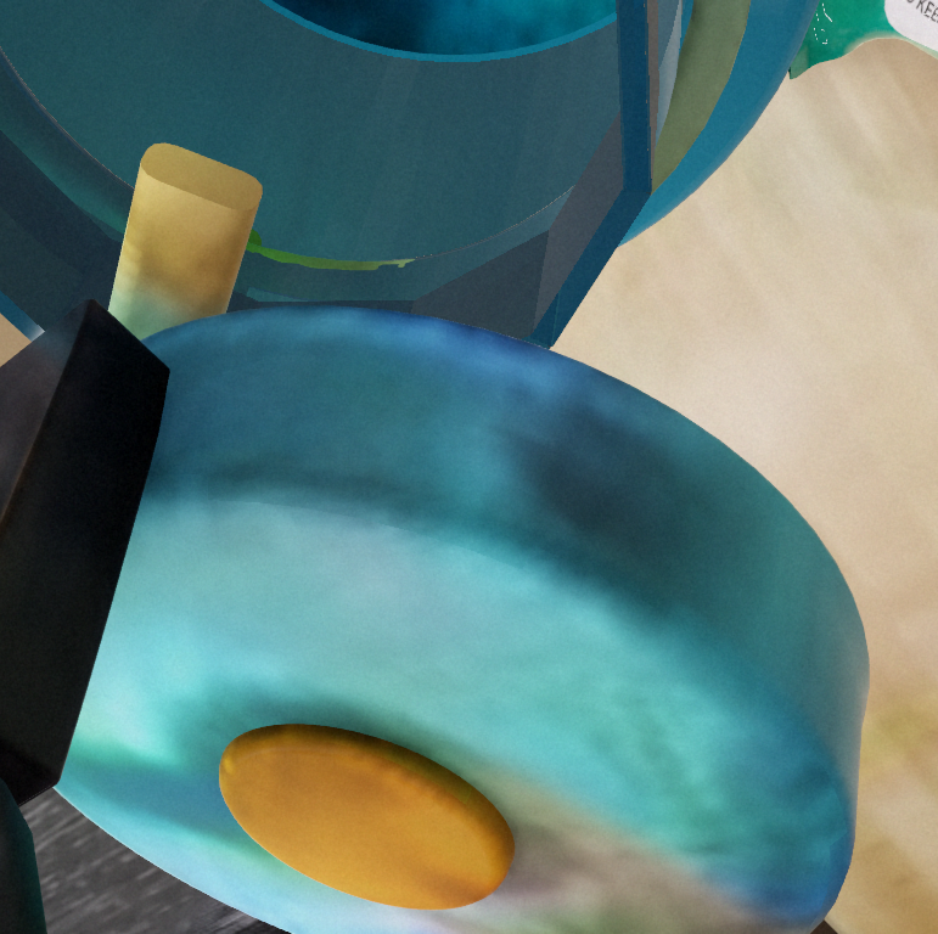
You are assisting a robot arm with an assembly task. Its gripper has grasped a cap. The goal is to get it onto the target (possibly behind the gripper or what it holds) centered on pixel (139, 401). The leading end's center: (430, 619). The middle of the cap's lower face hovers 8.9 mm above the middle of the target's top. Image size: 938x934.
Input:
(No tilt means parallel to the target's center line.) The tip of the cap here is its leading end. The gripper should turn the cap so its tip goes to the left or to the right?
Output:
So the tip goes to the left.
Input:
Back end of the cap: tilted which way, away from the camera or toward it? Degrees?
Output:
Away from the camera, 5°
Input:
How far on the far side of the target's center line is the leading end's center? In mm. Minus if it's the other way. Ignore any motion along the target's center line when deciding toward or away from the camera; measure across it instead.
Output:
+4.9
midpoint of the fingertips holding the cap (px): (364, 664)
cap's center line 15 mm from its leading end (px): (380, 775)
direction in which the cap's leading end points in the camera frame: [0.27, -0.72, 0.64]
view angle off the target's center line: 46 deg
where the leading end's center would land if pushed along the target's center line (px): (446, 541)
